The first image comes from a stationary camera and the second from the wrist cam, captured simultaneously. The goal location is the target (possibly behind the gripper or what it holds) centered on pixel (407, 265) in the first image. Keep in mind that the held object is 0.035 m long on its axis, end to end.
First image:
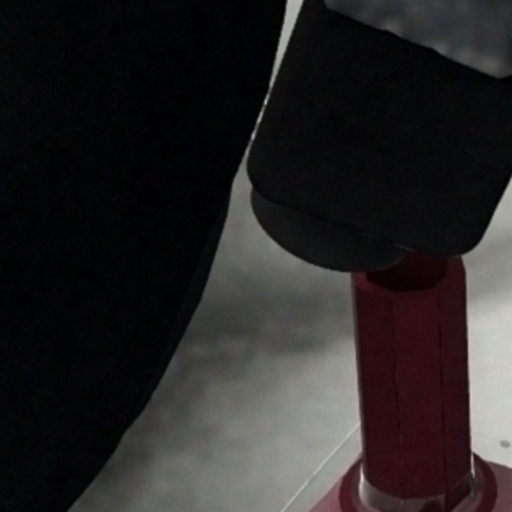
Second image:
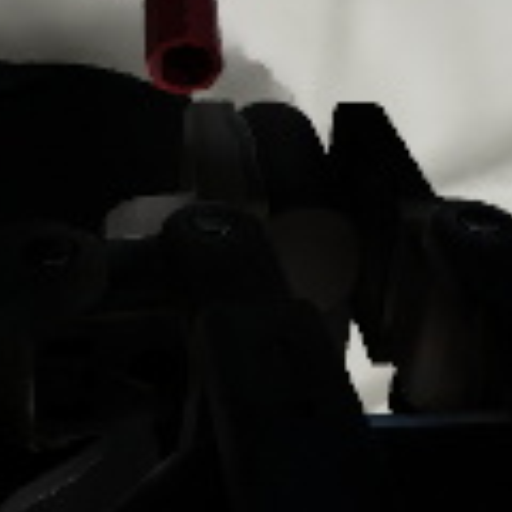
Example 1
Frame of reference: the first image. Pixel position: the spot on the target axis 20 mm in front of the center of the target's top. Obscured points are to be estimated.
(399, 106)
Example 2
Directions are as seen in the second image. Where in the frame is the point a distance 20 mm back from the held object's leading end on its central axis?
(286, 210)
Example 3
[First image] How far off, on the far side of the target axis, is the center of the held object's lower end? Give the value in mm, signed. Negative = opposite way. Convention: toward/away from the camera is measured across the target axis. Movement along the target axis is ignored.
-11
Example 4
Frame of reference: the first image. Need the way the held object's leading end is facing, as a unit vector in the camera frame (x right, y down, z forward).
[-0.33, 0.77, 0.55]
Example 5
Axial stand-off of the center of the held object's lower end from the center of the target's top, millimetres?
14 mm
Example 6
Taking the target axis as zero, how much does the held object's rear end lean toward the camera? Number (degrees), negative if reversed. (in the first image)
6.7
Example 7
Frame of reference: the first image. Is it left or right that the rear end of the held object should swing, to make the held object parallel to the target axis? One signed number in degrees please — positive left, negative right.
19.1
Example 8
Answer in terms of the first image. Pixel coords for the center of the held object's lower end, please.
(333, 215)
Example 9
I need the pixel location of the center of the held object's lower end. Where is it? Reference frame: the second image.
(265, 149)
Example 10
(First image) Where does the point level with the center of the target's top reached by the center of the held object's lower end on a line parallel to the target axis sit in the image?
(341, 331)
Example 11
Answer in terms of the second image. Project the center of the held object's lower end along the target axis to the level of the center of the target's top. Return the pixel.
(257, 86)
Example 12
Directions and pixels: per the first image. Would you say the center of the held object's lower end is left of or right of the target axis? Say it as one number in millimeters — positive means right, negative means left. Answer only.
-7
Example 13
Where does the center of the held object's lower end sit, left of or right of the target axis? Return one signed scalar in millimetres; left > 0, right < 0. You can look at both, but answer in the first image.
7
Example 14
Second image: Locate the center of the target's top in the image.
(185, 66)
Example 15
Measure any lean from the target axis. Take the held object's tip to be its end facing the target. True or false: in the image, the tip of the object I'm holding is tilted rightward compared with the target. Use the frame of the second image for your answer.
False
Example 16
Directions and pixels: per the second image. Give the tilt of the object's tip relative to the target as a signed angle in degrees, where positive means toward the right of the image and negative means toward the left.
-4.4°
